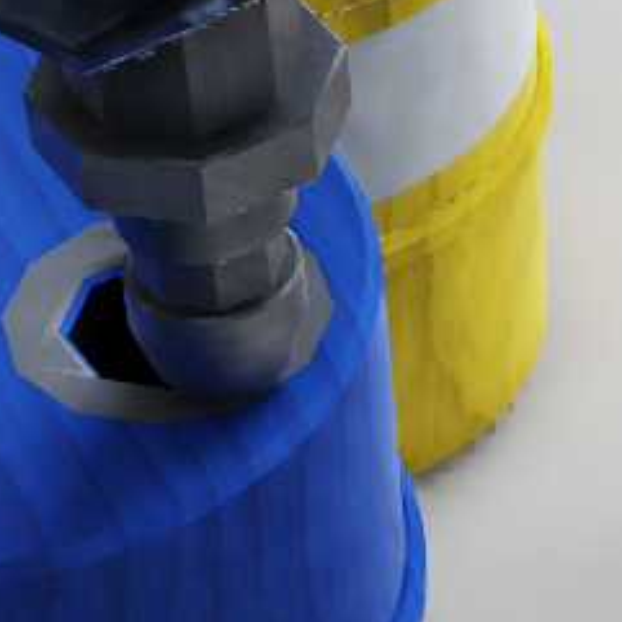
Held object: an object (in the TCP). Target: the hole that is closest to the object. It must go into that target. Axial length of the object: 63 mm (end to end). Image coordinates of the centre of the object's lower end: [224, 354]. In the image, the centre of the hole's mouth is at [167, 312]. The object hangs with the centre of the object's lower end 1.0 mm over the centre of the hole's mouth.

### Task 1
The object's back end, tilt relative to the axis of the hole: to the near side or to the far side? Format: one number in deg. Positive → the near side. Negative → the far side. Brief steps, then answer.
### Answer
Leading end at [224, 354]
20 mm back along its center line: [191, 115]
If it were straight, that would be at [195, 114]
The difference has a component of 0.0 px to the far side
At about 9.62 px/mm, that's 0.0 / 9.62 = 0.0 mm
Its back end leans asin(0.0 / 20) = 0° that way
Answer: 0
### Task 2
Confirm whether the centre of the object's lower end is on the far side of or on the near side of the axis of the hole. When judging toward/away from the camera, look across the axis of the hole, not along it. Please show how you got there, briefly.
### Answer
Leading end at [224, 354], hole at [167, 312]
Gap along the axis ≈ 1.0 mm
Pushed straight in, it lands at [225, 365]
Its miss has a component of 59.4 px to the near side
Scale that way ≈ 9.57 px/mm
Offset = 59.4 / 9.57 = 6.2 mm
Answer: near side
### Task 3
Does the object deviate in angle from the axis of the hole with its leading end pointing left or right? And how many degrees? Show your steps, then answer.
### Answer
Leading end at [224, 354]
20 mm back along its center line: [191, 115]
If it were straight, that would be at [195, 114]
The difference has a component of 4.4 px left
At about 15.76 px/mm, that's 4.4 / 15.76 = 0.3 mm
Its back end leans asin(0.3 / 20) = 1° that way, so its leading end points right
Answer: right, 1°
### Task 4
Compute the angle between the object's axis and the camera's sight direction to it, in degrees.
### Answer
50°
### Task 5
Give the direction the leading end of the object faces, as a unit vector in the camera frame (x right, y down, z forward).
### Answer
[0.05, 0.69, 0.73]
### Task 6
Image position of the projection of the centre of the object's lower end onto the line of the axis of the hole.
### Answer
[166, 301]
